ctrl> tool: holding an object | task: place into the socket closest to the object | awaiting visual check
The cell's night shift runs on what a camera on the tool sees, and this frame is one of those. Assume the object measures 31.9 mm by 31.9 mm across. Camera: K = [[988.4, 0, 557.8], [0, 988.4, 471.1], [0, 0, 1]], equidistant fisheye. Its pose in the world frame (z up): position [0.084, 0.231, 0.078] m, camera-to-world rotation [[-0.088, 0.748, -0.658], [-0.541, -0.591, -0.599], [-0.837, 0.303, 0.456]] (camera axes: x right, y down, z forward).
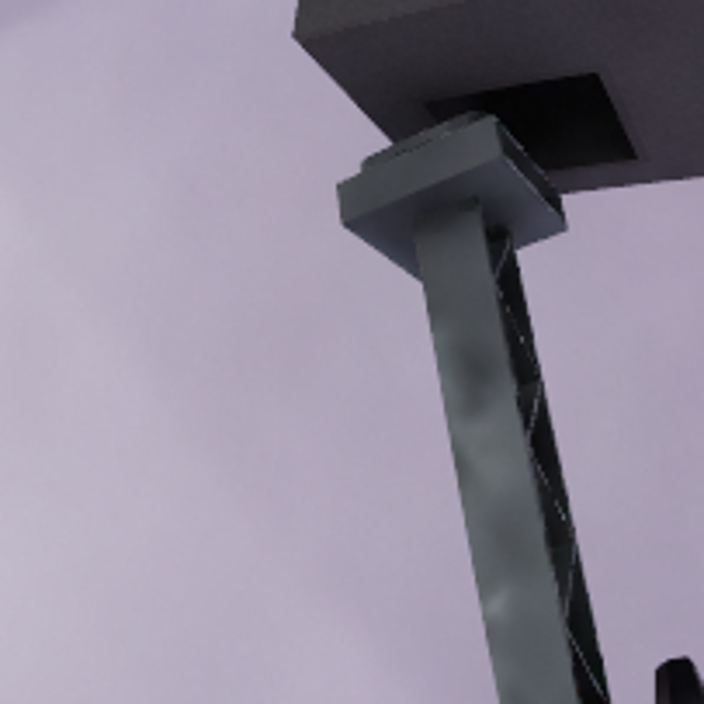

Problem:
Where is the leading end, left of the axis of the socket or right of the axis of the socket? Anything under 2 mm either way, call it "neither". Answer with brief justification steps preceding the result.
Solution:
Leading end at [448, 166], socket at [535, 131]
Gap along the axis ≈ 9.1 mm
Pushed straight in, it lands at [450, 125]
Its miss has a component of 85.1 px left
Scale that way ≈ 5.14 px/mm
Offset = 85.1 / 5.14 = 16.6 mm
So: left
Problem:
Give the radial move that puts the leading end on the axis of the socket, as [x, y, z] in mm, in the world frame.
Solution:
[-2.8, -10.7, -12.4]
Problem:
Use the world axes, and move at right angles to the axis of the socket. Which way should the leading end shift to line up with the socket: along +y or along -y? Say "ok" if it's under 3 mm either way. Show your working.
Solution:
Move right ≈ 16.6 mm, along [-0.13, -0.59, -0.80]
Move farther from the camera ≈ 1.4 mm, along [-0.50, -0.66, 0.57]
y: 16.6 × -0.59 + 1.4 × -0.66 = -10.7 mm
So: -y
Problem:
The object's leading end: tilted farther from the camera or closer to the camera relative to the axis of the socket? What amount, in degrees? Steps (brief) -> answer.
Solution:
If it were straight, the object would be seen about 61° from end-on
It's seen about 56° from end-on
Its rear end leans 61 - 56 = 5° closer to the camera, so its leading end points farther from the camera
So: 5° farther
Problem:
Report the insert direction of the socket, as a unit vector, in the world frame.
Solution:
[-0.86, 0.47, -0.21]
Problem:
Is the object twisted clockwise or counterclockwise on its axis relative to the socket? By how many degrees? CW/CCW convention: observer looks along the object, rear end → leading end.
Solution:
4° counterclockwise
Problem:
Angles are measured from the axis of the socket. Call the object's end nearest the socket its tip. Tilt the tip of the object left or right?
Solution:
Right
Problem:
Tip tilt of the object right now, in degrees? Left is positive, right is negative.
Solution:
+11°
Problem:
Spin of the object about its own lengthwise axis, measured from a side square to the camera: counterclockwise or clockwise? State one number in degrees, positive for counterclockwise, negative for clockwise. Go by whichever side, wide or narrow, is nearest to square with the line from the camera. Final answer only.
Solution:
21
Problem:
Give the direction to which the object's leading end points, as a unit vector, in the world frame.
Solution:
[-0.86, 0.50, 0.00]
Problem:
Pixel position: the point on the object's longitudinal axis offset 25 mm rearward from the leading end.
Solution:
[469, 279]
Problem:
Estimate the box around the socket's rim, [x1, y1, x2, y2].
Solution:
[421, 72, 638, 180]
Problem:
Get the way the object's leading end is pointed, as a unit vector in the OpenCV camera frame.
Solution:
[-0.20, -0.94, 0.27]
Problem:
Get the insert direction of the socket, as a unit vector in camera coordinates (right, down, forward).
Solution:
[0.00, -0.98, 0.19]
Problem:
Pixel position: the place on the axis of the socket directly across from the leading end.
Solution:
[535, 171]
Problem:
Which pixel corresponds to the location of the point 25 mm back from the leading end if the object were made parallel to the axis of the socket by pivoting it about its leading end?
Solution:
[443, 286]
